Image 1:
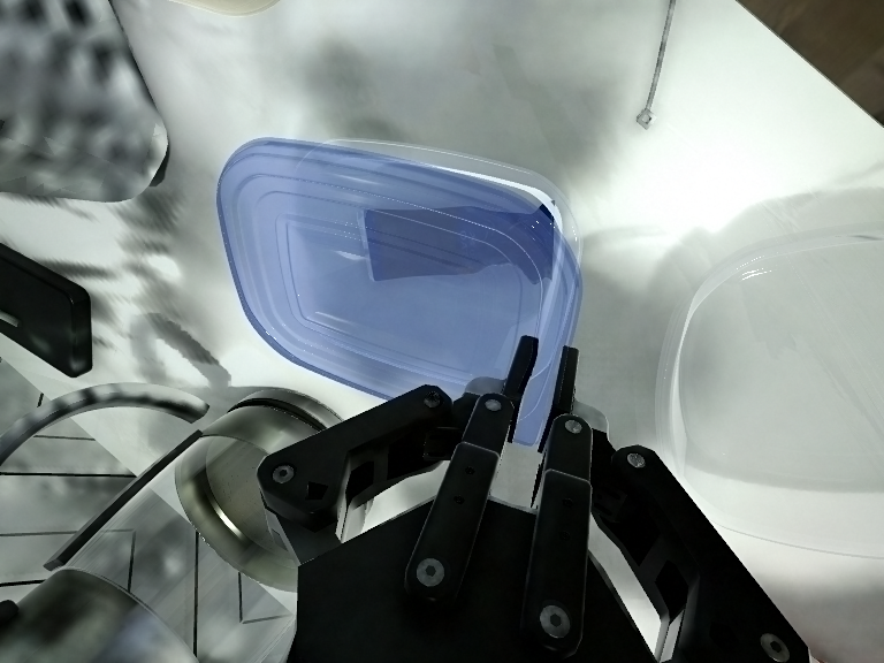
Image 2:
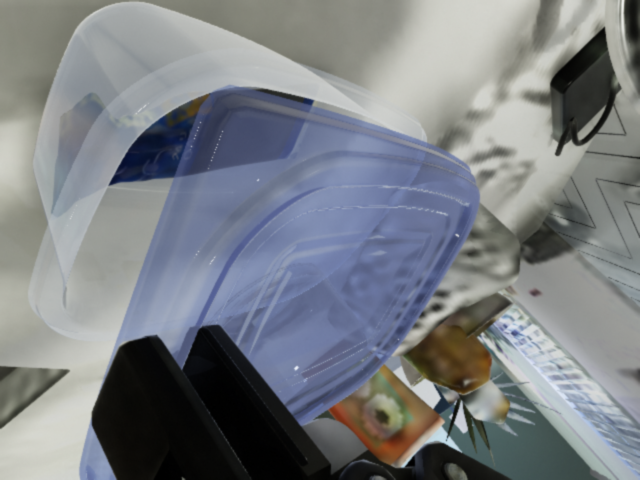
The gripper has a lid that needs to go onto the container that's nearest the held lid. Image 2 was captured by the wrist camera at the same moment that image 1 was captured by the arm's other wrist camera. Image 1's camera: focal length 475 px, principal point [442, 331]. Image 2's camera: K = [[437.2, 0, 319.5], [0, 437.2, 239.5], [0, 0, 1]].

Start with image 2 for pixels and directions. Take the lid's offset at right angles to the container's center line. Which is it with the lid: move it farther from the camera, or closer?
Move it farther from the camera, 1.0 mm.

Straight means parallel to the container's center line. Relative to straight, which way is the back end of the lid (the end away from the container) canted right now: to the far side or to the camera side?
Camera side

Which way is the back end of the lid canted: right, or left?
It's canted right.

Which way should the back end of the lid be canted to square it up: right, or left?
It should be canted left.

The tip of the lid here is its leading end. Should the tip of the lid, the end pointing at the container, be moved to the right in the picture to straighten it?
Yes
